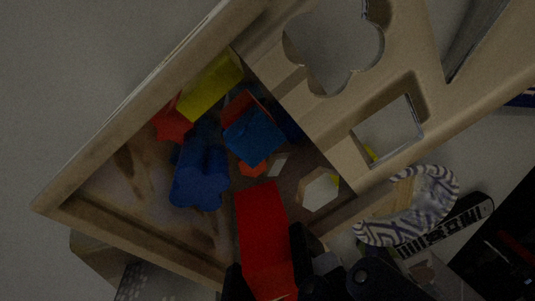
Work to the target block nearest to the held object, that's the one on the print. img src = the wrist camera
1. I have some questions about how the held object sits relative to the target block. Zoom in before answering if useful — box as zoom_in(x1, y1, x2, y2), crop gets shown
zoom_in(110, 41, 370, 301)
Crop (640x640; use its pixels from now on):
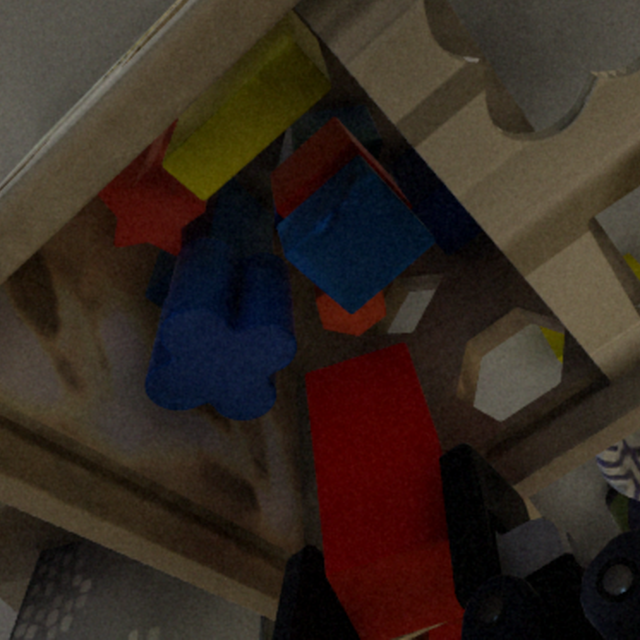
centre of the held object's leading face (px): [367, 393]
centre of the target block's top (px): [352, 308]
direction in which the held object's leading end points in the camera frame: [-0.18, -0.52, 0.84]
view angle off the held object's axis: 43.8 deg
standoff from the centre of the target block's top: 52.0 mm
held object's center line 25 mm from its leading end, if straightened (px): [381, 463]
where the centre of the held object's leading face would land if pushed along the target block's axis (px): [347, 290]

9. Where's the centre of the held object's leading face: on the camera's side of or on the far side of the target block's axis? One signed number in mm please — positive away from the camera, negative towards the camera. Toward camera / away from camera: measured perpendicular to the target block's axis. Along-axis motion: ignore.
-7.9

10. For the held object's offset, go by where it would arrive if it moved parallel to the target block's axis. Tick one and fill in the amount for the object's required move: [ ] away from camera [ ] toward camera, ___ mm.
Away from camera, 7.9 mm

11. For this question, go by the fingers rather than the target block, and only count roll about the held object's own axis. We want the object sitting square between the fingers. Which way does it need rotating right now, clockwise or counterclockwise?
It needs rotating counterclockwise, by 24.8°.

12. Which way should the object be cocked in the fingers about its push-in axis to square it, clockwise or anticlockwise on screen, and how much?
anticlockwise, 24.8°

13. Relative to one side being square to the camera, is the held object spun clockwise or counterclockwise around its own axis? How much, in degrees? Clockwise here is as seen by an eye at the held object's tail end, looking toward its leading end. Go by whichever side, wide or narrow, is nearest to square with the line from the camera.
5.9 deg counterclockwise
